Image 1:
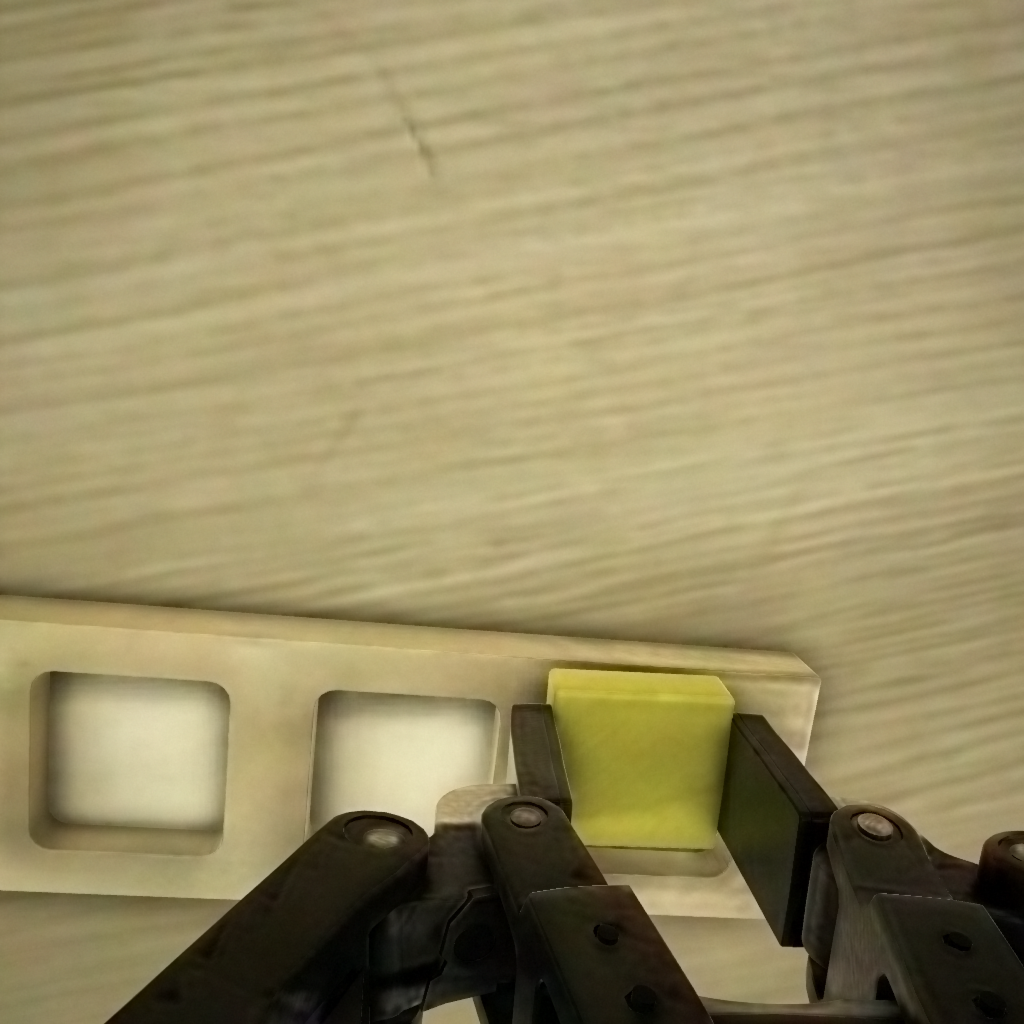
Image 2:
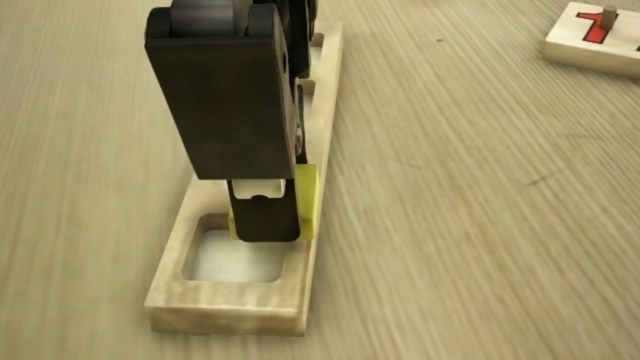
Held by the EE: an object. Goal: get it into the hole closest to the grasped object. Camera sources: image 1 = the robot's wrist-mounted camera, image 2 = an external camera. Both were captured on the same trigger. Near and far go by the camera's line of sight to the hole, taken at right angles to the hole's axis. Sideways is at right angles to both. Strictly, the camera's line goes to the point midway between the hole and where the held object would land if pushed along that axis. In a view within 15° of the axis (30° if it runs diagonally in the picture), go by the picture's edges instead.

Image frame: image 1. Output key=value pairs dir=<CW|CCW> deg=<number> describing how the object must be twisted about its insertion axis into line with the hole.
dir=CW deg=2

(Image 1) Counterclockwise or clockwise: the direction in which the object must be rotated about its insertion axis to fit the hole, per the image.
clockwise

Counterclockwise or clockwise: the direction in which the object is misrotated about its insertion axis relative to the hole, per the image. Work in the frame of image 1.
counterclockwise

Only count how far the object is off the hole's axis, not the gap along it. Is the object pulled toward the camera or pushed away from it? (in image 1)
pulled

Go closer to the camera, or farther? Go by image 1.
Farther.

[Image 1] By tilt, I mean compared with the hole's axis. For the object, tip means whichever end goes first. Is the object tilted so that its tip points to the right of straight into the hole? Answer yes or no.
yes

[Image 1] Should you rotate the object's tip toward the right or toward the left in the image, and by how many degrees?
Toward the left, 2°

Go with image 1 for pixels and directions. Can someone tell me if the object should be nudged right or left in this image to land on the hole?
It should be nudged right.

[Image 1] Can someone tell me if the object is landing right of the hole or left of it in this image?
It's landing left of it.
